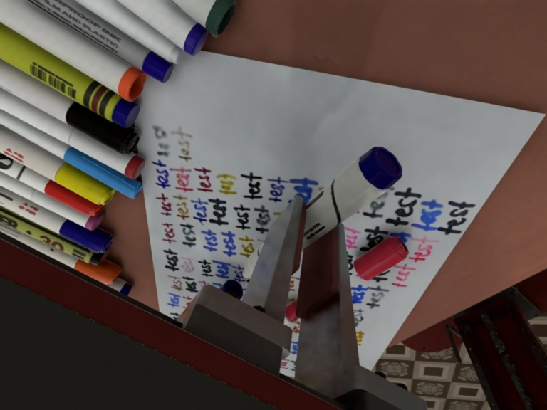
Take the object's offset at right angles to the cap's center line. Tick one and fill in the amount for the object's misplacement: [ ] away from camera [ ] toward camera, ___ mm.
Toward camera, 1.9 mm

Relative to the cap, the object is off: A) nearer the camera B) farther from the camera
A

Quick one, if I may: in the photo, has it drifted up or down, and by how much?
Up, 3.0 mm

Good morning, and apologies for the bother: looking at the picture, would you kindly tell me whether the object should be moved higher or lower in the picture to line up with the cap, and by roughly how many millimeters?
Lower, by 3.0 mm

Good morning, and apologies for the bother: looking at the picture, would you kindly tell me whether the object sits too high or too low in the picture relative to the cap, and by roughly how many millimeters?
Too high, by 3.0 mm

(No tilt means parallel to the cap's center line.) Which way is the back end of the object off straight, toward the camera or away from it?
Toward the camera, by 16°.
